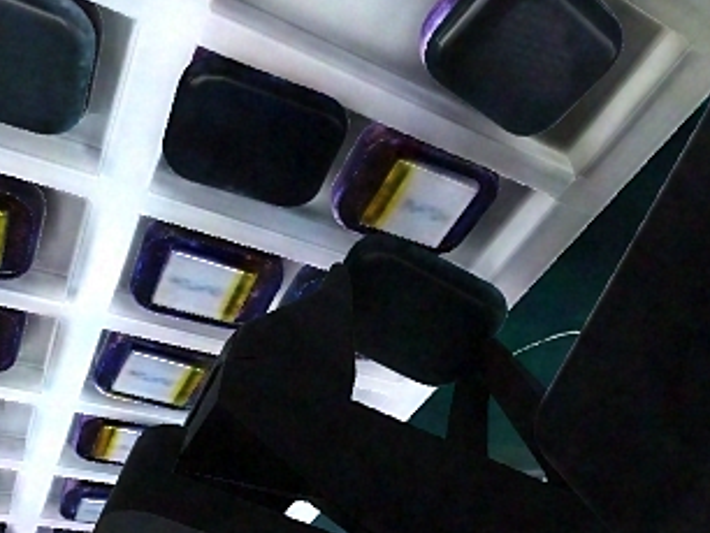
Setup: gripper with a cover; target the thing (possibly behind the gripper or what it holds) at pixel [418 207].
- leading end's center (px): [410, 313]
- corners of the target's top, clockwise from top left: [398, 157], [482, 189], [436, 250], [357, 224]
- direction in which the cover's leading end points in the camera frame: [0.13, -0.54, 0.83]
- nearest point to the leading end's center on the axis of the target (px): [442, 296]
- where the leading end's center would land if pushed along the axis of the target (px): [391, 223]

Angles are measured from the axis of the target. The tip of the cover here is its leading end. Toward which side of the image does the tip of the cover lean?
Right

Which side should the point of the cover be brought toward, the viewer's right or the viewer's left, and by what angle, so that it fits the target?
The viewer's left, 9°

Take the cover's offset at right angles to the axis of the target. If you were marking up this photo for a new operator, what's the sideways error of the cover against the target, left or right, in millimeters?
Left, 9 mm

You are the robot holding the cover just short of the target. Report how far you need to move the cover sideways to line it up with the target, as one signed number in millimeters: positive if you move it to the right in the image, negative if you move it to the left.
+9 mm

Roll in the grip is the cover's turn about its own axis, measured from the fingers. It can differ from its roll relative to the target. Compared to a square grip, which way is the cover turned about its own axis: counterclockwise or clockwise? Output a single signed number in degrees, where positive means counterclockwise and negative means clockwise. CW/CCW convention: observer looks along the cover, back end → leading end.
1

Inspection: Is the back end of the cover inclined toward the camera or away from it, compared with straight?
The back end is inclined 17° toward the camera.

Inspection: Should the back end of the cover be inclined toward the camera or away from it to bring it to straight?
The back end should be inclined 17° away from the camera.

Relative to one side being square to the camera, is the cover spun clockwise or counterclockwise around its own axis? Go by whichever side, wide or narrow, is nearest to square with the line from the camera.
clockwise

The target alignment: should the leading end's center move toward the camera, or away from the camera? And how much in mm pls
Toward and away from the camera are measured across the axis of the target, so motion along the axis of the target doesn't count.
toward, 4 mm
